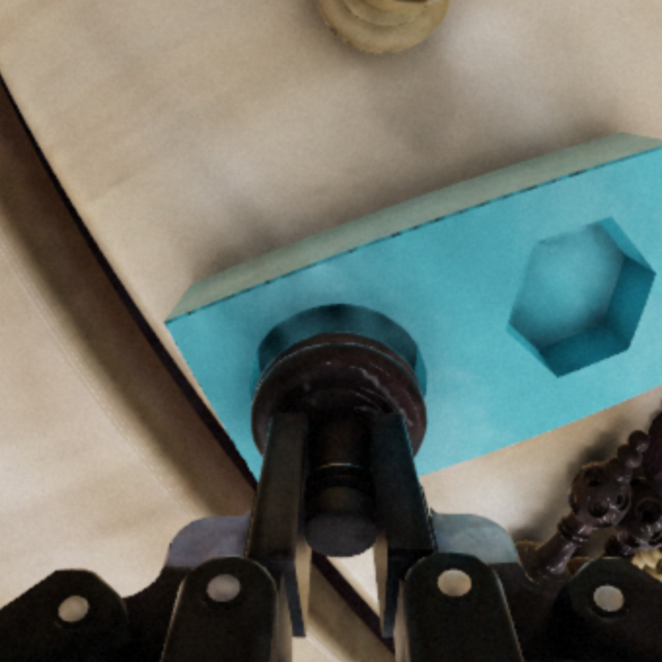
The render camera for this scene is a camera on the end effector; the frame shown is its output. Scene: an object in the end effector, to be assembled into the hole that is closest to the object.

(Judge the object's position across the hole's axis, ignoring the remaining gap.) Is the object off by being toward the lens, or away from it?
Away from the lens, 2.5 mm.
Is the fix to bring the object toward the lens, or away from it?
Toward the lens, 2.5 mm.
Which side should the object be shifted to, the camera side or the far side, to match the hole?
The camera side, 2.5 mm.
